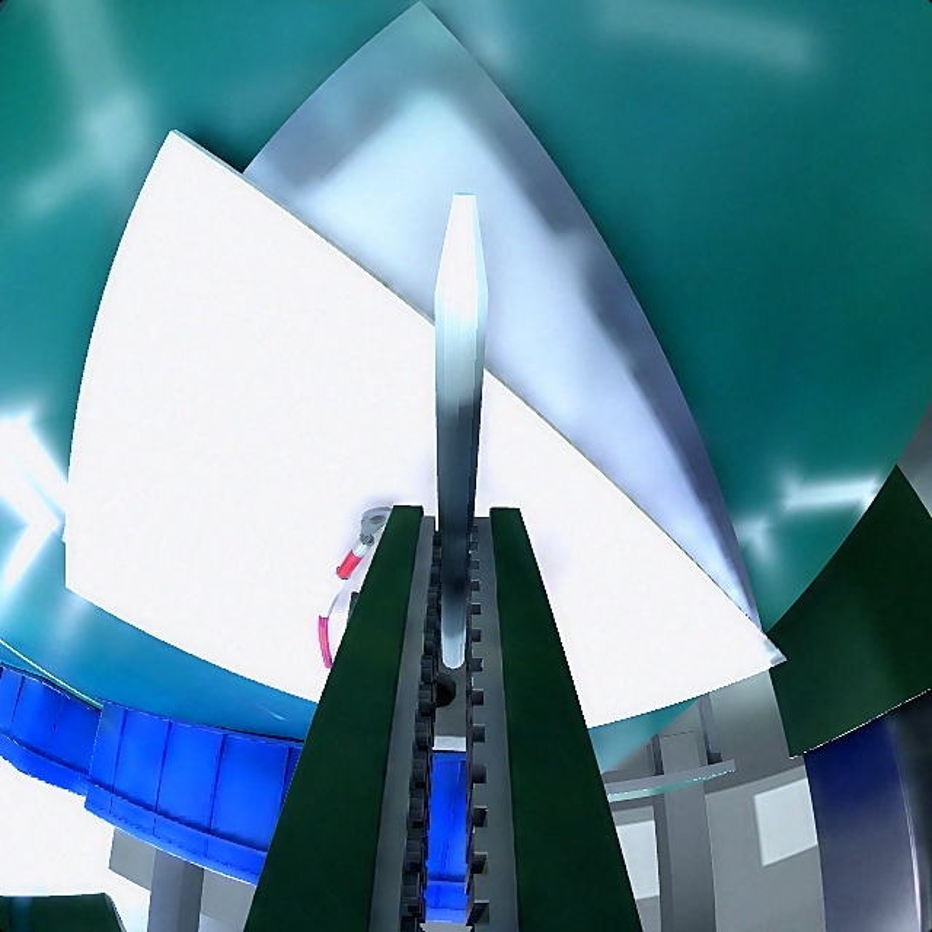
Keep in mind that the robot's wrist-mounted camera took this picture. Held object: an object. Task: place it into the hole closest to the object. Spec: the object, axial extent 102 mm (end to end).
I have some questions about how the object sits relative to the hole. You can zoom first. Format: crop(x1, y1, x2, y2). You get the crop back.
crop(380, 600, 530, 750)
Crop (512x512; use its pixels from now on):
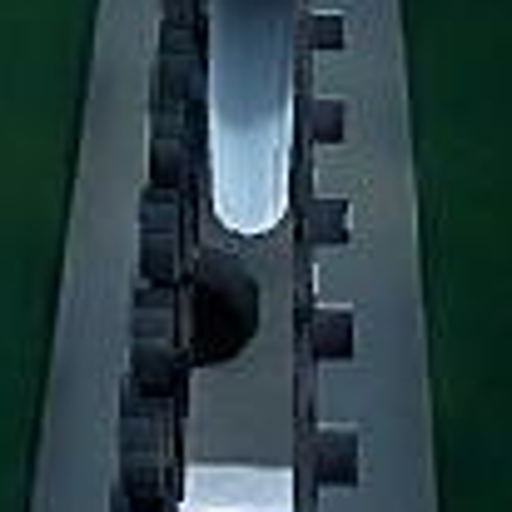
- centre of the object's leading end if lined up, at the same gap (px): (211, 247)

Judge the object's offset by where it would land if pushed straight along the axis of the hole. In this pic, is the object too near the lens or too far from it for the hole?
Too far

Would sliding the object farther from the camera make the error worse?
Yes
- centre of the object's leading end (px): (249, 205)
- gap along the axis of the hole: 14.8 mm

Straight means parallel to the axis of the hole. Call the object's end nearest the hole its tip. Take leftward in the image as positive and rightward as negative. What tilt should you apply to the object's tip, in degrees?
7.1°

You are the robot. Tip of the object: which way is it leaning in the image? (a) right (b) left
a
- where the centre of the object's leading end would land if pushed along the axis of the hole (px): (226, 265)
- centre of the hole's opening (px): (191, 304)
